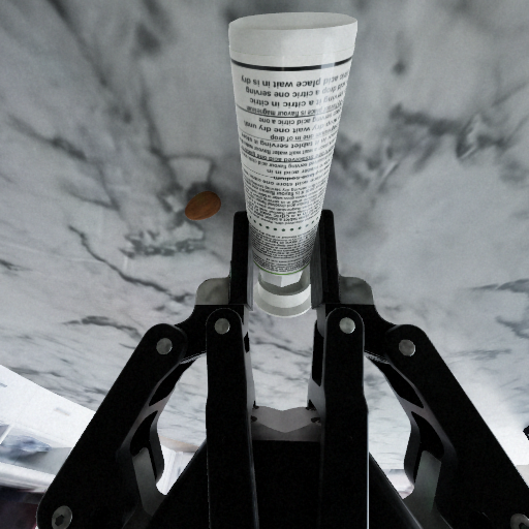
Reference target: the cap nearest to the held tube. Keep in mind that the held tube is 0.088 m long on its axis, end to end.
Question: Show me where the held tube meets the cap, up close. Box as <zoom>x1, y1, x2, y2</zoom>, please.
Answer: <zoom>110, 10, 430, 330</zoom>
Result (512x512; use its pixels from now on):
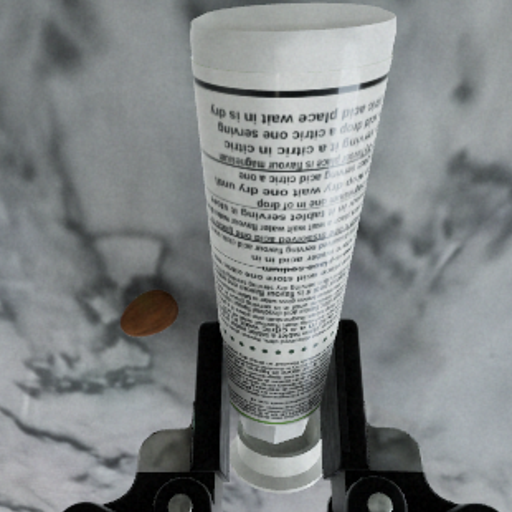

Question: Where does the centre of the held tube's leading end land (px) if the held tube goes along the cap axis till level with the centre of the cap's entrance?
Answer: [273, 431]

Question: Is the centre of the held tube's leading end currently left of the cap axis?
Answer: Yes

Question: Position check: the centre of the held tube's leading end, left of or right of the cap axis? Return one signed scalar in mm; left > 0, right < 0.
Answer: +1.9

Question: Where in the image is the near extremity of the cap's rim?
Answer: [278, 454]

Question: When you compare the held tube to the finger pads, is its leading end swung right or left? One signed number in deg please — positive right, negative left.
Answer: +1

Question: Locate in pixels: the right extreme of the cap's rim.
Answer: [317, 428]

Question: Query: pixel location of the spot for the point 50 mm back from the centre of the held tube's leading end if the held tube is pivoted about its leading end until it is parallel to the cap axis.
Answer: [277, 249]

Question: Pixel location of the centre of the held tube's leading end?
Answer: [273, 413]

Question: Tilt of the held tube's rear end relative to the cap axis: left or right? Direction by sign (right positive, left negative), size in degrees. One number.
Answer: +1

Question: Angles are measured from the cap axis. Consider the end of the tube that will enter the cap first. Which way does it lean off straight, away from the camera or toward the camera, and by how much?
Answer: Away from the camera, 13°

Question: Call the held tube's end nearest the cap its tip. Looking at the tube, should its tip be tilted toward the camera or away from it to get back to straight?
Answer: toward

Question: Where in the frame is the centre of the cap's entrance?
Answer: [279, 427]

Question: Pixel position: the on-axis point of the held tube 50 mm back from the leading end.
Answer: [280, 269]
